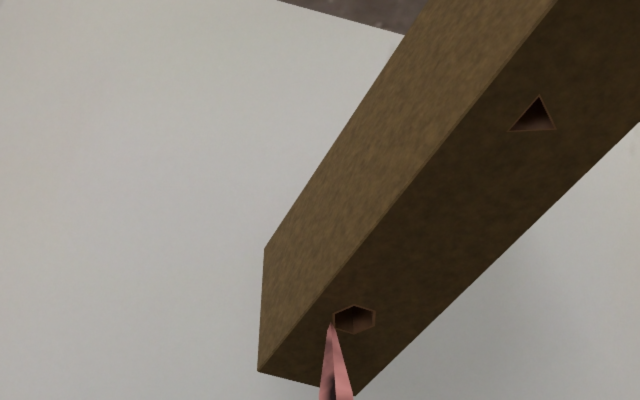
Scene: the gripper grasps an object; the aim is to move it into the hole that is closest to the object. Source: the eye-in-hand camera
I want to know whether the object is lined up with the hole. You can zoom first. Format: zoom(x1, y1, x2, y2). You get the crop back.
zoom(260, 230, 430, 400)
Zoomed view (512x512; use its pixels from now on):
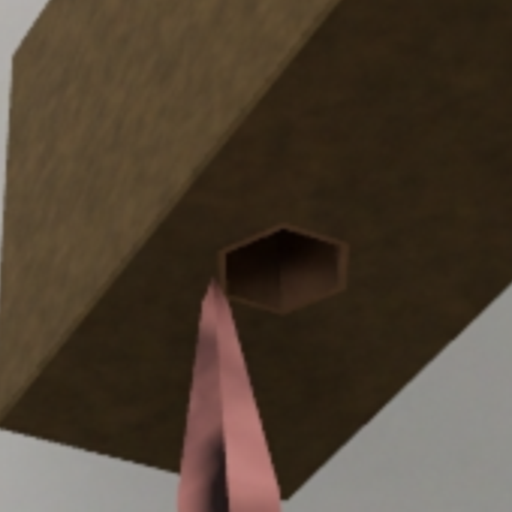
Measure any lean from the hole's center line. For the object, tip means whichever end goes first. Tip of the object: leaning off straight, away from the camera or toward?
Away
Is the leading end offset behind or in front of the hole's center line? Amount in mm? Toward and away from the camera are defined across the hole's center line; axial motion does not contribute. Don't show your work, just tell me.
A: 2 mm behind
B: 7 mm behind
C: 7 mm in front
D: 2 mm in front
D
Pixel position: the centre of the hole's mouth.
(283, 270)
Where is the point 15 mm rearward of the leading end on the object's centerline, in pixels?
(225, 449)
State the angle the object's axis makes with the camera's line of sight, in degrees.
46 degrees
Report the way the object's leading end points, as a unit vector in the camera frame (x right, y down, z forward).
[-0.04, -0.58, 0.82]
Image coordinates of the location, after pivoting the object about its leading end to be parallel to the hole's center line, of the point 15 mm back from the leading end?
(220, 468)
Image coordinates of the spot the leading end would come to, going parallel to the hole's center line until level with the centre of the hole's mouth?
(212, 254)
